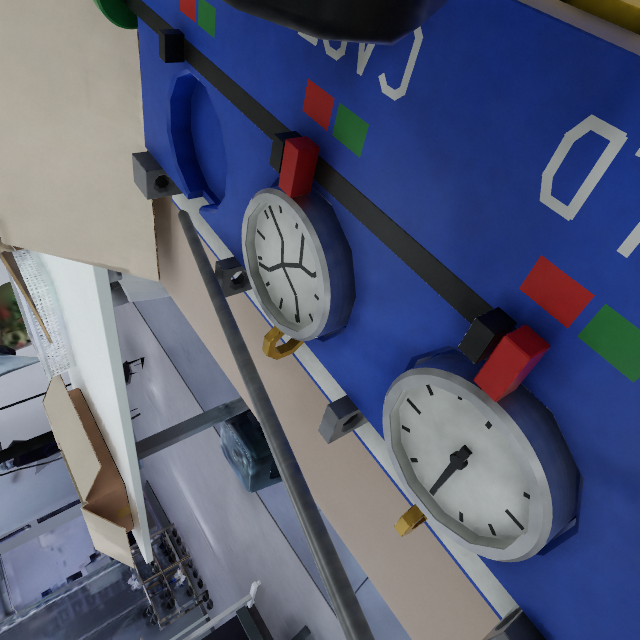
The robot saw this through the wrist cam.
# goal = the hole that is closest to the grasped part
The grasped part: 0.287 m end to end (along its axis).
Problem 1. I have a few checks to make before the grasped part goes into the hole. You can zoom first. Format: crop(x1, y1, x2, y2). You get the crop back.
crop(110, 140, 240, 270)
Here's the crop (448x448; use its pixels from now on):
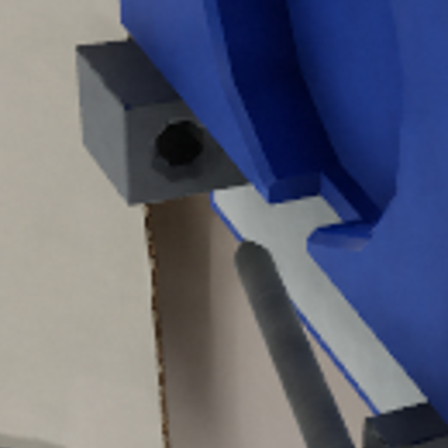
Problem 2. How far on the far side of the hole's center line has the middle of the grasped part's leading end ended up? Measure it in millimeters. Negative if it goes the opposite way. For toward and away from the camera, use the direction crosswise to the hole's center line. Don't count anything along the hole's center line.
8
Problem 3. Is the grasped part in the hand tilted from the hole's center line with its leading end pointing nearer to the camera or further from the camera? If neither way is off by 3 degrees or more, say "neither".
Further
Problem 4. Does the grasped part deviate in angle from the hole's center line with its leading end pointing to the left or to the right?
Right
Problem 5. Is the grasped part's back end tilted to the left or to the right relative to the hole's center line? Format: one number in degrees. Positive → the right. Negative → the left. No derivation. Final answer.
-7
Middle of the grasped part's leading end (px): (246,245)
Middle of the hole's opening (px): (184,149)
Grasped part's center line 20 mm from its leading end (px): (275,313)
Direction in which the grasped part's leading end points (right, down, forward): [-0.38, -0.59, 0.71]
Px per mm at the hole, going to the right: 7.6
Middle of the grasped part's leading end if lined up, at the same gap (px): (224,199)
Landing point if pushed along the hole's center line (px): (207,195)
